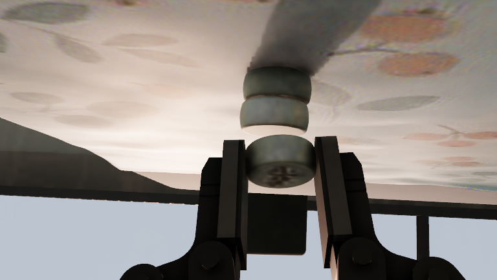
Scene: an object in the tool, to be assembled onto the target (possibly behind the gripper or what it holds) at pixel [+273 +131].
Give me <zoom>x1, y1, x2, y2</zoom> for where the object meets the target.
<zoom>170, 60, 340, 230</zoom>
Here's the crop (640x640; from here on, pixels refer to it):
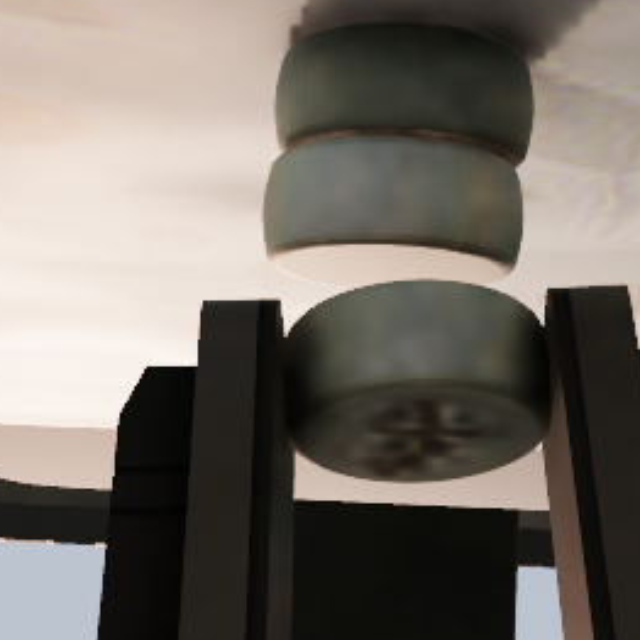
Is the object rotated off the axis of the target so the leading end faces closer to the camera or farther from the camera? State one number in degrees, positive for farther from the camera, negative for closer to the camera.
17.1
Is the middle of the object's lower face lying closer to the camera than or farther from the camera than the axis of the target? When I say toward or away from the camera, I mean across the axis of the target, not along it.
Closer
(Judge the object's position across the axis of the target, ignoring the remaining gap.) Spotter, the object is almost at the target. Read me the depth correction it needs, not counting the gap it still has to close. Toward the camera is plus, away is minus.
-4.8 mm
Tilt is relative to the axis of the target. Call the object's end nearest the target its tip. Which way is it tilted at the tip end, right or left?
left
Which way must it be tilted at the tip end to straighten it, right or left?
right
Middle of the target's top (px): (390, 269)
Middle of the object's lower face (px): (413, 336)
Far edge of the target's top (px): (390, 293)
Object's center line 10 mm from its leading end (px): (418, 436)
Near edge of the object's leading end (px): (413, 273)
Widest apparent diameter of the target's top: 250 px
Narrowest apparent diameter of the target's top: 51 px
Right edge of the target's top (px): (517, 274)
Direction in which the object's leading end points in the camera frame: [-0.02, -0.88, 0.47]
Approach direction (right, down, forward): [0.05, -0.98, 0.19]
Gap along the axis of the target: 7.1 mm
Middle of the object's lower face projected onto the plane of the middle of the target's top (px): (416, 260)
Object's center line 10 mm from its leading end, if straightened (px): (408, 445)
